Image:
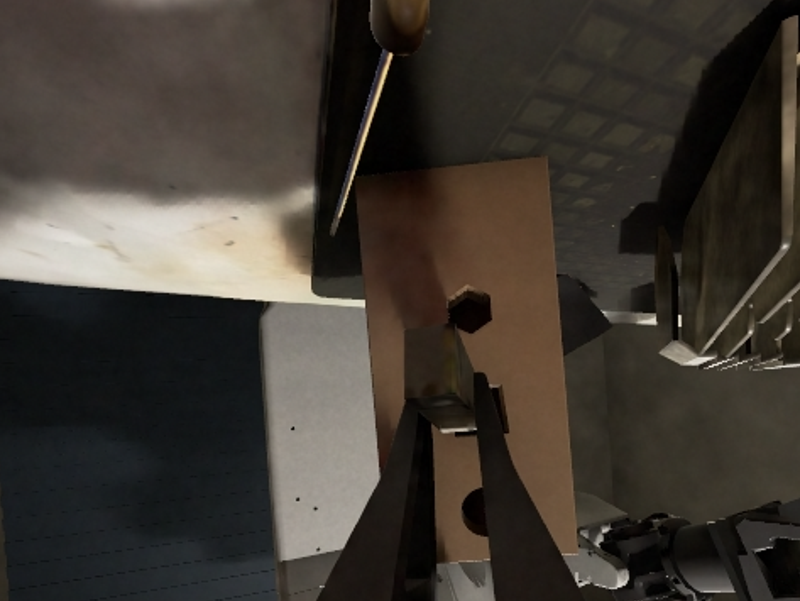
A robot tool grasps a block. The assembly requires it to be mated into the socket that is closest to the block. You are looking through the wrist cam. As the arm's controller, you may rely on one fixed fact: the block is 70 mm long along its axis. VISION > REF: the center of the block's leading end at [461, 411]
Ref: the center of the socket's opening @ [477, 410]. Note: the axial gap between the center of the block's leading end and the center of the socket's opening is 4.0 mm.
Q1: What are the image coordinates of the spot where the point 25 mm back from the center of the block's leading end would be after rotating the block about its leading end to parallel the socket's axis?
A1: [461, 410]

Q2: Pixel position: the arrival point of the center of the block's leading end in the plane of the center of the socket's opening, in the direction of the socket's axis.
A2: [461, 411]

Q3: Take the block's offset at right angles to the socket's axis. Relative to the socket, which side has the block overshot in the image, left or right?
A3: Left

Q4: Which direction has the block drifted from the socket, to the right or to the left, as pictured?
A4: It has drifted to the left.

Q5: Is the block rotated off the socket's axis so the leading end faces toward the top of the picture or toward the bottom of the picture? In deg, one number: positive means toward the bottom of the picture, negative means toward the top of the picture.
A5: 8.6

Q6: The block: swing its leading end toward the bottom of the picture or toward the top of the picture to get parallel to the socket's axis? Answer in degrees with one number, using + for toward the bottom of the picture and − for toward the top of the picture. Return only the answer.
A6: -8.6

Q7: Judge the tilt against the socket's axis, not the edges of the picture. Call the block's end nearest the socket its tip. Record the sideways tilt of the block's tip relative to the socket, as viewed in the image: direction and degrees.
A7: Right, 6.8°

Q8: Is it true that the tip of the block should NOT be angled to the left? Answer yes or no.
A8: no

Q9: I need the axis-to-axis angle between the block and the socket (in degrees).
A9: 11.0
